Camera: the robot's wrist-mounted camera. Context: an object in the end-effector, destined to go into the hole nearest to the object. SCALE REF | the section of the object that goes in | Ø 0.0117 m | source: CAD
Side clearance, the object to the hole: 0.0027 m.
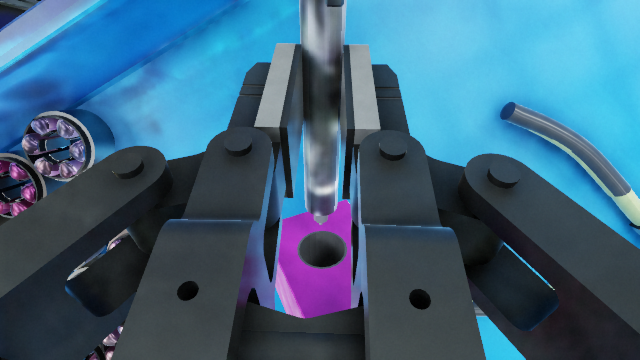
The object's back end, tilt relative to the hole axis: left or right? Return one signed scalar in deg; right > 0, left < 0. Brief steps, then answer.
Leading end at (320, 224)
50 mm back along its center line: (321, 105)
If it were straight, that would be at (319, 103)
The difference has a component of 2.7 px right
At about 3.38 px/mm, that's 2.7 / 3.38 = 0.8 mm
Its back end leans asin(0.8 / 50) = 1° that way, so its leading end points left
So: +1

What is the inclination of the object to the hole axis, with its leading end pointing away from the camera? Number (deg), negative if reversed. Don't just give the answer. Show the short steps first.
If it were straight, the object would be seen about 45° from end-on
It's seen about 44° from end-on
Its back end leans 45 - 44 = 1° closer to the camera, so its leading end points farther from the camera
So: +1

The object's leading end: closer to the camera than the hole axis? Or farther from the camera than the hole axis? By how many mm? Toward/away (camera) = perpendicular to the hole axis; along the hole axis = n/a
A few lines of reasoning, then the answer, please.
Leading end at (320, 224), hole at (322, 248)
Gap along the axis ≈ 5.0 mm
Pushed straight in, it lands at (321, 233)
Its miss has a component of 15.3 px farther from the camera
Scale that way ≈ 1.96 px/mm
Offset = 15.3 / 1.96 = 7.8 mm
So: farther, 7.8 mm

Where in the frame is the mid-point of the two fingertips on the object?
(321, 89)

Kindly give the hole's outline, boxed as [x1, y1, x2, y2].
[299, 232, 345, 267]

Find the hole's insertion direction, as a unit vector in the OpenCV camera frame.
[0.01, 0.79, 0.61]

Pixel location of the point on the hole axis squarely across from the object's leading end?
(322, 239)
